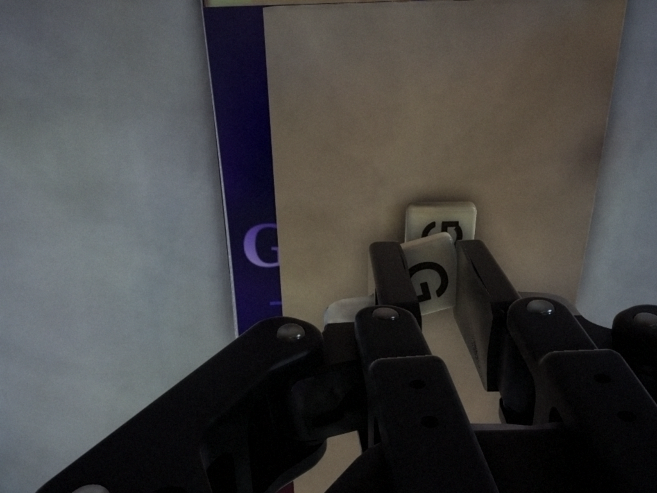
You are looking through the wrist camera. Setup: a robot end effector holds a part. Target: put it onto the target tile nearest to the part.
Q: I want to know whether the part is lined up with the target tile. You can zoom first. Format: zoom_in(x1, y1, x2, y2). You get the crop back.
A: zoom_in(310, 160, 520, 370)
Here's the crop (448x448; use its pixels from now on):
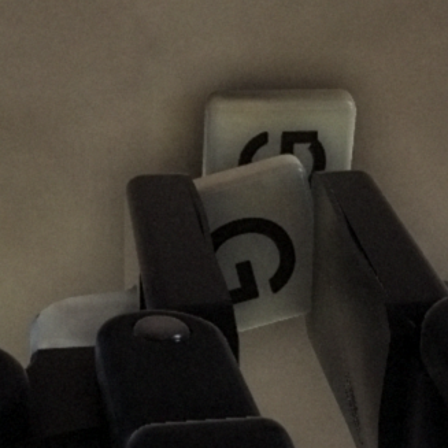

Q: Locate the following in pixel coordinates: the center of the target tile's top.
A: (279, 168)

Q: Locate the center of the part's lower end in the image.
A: (237, 242)

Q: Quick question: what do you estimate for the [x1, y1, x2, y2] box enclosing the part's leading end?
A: [142, 149, 330, 332]

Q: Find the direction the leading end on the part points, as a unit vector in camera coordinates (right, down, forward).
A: [-0.03, -0.30, 0.95]

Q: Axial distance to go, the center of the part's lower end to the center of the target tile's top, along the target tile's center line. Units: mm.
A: 15 mm

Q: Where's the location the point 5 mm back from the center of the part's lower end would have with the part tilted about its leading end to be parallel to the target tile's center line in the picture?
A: (243, 263)

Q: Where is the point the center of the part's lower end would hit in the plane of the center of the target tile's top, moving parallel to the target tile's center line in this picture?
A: (222, 188)

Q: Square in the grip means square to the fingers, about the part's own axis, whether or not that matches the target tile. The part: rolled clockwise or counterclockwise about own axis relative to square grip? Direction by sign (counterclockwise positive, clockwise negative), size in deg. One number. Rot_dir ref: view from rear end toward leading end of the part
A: 14

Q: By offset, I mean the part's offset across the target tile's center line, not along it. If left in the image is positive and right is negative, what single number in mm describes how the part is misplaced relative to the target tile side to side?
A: +8 mm

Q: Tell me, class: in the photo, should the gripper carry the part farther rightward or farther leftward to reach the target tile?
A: It should carry it farther rightward.

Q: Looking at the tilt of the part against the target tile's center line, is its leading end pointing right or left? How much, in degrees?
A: Left, 4°

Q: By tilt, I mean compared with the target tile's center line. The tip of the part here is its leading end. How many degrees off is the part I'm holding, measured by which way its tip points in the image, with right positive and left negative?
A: -4°

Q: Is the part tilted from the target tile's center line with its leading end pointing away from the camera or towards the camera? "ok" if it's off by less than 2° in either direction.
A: Away

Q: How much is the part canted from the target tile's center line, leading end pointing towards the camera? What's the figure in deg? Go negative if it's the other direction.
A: -9

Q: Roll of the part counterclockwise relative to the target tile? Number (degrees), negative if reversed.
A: 15
